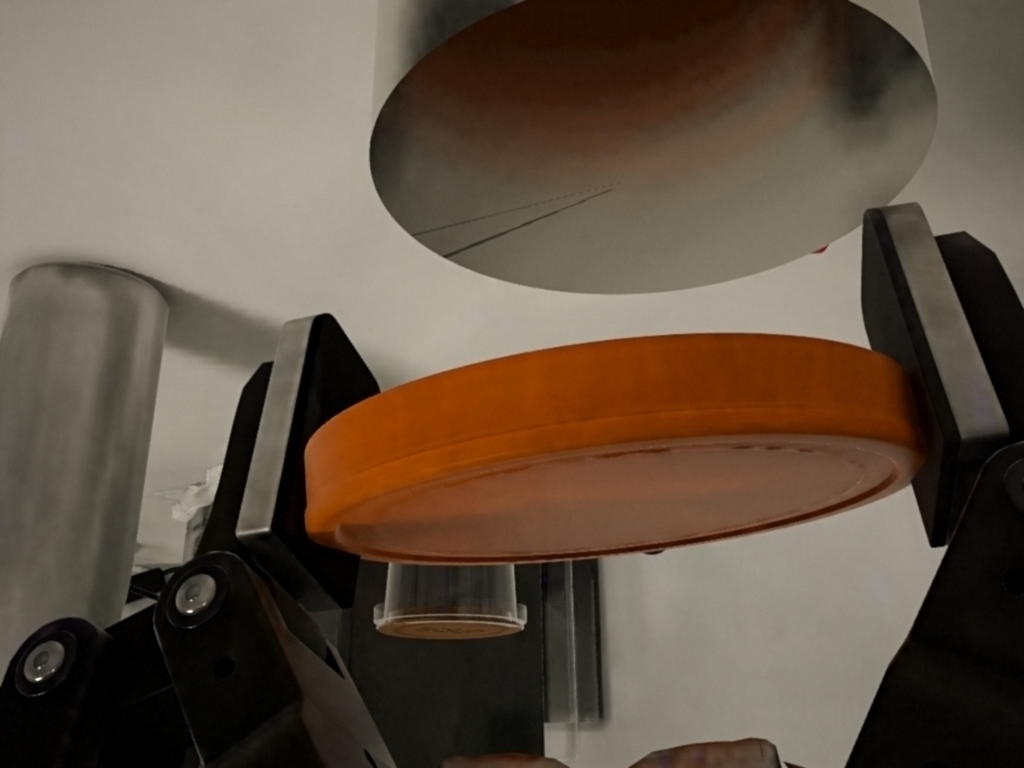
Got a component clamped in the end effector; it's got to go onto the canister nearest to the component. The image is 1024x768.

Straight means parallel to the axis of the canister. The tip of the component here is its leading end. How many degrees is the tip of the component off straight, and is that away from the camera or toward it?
2°, toward the camera

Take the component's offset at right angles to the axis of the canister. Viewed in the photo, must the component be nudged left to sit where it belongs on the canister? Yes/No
No

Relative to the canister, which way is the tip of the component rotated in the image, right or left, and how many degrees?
Left, 5 degrees

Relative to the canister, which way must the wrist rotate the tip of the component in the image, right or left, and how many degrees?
Right, 5 degrees

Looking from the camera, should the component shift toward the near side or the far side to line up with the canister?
Near side

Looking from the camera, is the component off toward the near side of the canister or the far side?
Far side
